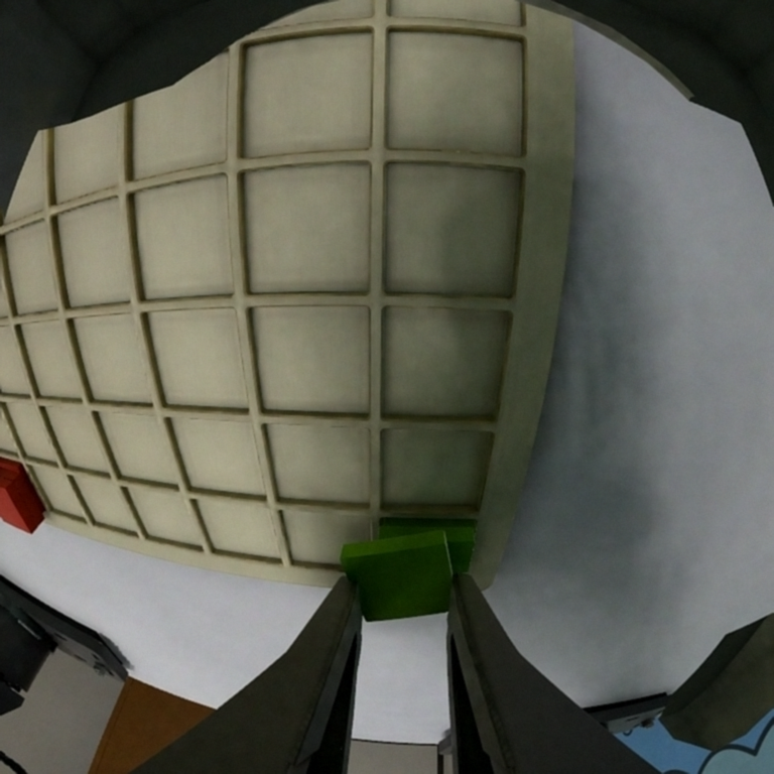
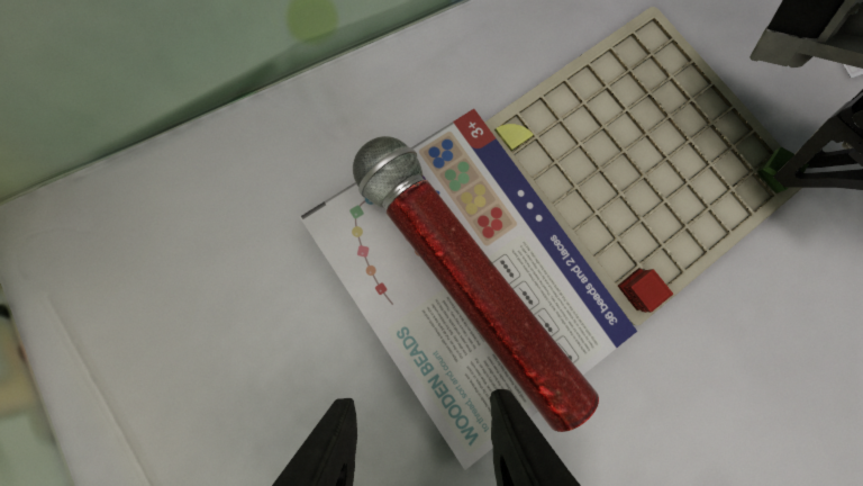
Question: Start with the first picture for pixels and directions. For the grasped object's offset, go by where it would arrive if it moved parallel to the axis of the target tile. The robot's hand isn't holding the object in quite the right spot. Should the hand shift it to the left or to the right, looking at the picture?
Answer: It should shift it to the right.

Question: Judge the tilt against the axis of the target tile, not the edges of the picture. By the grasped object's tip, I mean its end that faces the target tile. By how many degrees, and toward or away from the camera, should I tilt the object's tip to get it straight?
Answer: 8.6 degrees, toward the camera.

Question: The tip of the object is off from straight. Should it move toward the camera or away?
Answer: toward

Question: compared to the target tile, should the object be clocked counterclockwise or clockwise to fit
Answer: clockwise

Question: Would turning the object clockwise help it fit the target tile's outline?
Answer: Yes.

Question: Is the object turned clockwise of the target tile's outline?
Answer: No.

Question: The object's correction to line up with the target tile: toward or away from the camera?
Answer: Away

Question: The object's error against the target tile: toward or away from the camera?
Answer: Toward
